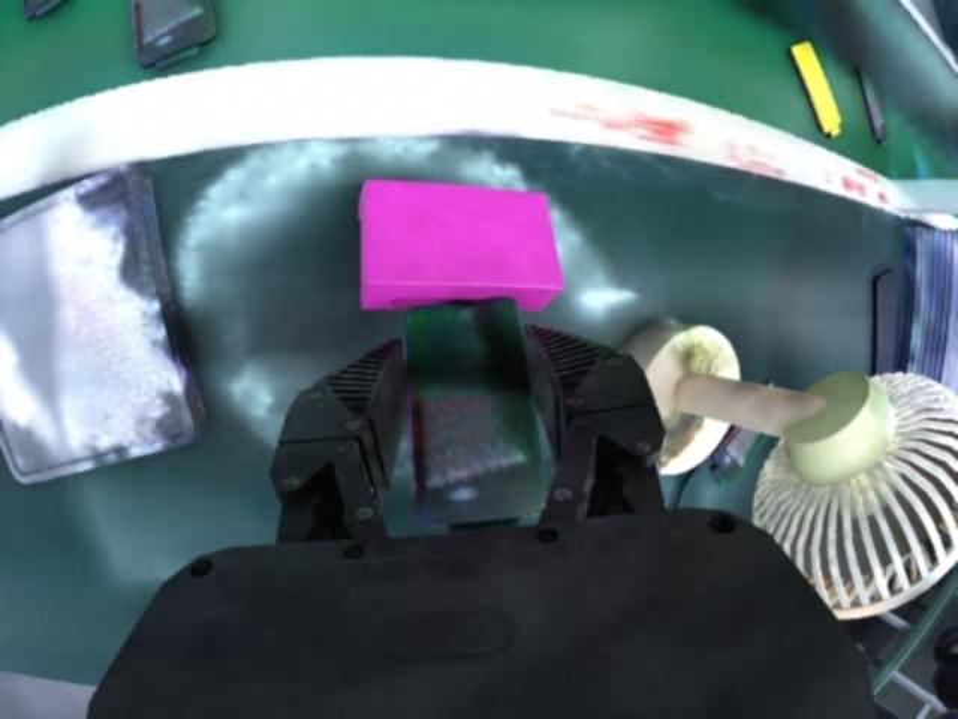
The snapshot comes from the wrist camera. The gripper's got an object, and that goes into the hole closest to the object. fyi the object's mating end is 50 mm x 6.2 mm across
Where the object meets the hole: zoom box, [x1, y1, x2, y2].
[220, 260, 600, 640]
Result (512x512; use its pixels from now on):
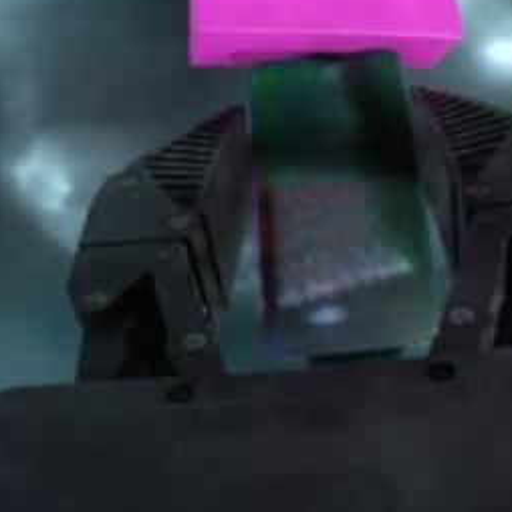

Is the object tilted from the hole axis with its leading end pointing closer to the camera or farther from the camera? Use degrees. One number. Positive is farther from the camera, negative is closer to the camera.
8

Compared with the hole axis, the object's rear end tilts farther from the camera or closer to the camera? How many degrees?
Closer, 8°

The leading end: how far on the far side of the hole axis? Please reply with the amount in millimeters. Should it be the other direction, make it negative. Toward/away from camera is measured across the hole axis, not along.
2.5

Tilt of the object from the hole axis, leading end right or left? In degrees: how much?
0°

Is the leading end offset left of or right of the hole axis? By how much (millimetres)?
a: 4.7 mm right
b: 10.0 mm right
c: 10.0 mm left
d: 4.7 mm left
a

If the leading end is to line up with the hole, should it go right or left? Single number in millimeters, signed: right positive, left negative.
-4.7

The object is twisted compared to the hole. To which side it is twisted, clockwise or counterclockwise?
Counterclockwise

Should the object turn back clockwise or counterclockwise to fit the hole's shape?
clockwise
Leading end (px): (324, 59)
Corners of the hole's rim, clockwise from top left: (233, 50), (386, 53), (379, 62), (230, 60)
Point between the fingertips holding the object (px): (331, 135)
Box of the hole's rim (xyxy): [230, 50, 386, 62]
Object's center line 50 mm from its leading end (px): (339, 204)
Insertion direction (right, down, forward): [-0.11, -0.95, 0.28]
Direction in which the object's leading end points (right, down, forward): [-0.10, -0.91, 0.40]
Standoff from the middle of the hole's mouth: 0.5 mm
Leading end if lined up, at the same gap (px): (309, 57)
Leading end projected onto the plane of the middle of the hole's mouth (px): (324, 57)
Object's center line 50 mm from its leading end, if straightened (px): (340, 209)
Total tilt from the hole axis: 8°
